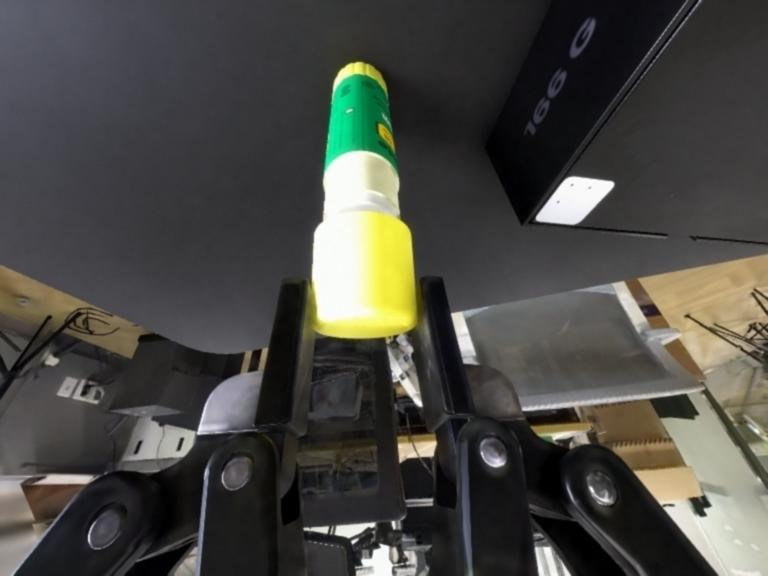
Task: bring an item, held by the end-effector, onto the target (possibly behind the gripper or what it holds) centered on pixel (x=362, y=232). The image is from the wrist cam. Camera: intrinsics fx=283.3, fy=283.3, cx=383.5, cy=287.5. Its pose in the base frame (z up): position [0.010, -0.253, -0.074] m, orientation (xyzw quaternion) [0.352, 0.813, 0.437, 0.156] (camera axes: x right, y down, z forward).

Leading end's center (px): (363, 239)
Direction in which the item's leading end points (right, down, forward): [-0.04, -0.93, 0.36]
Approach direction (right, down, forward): [-0.05, -0.82, 0.57]
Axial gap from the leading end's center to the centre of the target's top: 6 mm
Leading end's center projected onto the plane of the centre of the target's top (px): (363, 226)
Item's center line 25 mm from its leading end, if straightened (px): (364, 306)
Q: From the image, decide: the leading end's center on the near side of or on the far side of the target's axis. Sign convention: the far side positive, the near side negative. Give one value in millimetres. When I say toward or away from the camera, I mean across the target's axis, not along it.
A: -3
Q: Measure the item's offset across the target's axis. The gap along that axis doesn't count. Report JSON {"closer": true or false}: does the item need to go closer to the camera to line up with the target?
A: {"closer": false}
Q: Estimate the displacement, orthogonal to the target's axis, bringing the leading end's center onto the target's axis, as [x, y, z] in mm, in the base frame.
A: [2.2, 1.6, 0.0]
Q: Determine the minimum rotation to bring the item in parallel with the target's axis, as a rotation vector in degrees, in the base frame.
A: [9, -10, 0]
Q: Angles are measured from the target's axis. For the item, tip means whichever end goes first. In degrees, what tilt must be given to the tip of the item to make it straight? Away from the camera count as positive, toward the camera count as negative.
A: +14°
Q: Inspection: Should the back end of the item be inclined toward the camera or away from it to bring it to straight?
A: The back end should be inclined 14° toward the camera.
